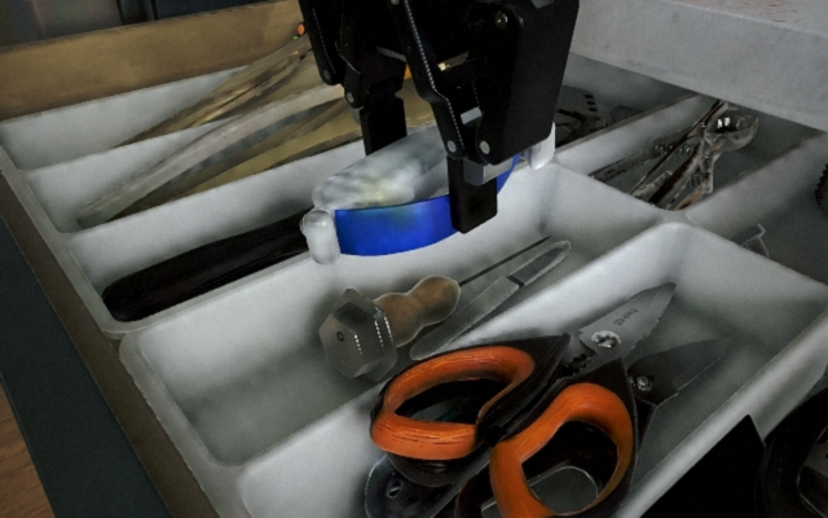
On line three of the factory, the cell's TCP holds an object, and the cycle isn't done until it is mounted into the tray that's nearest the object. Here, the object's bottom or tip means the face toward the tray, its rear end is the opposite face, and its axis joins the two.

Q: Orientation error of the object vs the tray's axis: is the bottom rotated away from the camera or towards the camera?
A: away
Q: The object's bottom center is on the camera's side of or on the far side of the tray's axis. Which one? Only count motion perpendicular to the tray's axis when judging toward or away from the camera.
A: far side
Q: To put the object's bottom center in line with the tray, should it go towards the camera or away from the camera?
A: towards
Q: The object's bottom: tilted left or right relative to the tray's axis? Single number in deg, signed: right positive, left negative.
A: 6.8
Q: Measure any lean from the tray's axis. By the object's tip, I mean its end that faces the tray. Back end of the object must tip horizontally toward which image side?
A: Right
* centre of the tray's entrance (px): [434, 268]
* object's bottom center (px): [439, 197]
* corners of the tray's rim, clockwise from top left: [128, 337], [546, 159], [669, 216], [222, 476]
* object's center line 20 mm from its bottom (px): [435, 161]
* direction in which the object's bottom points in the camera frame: [0.12, 0.76, 0.64]
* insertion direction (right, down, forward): [0.00, 0.82, 0.58]
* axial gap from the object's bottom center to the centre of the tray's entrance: 35 mm
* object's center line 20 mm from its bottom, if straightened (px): [440, 159]
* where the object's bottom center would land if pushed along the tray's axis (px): [437, 256]
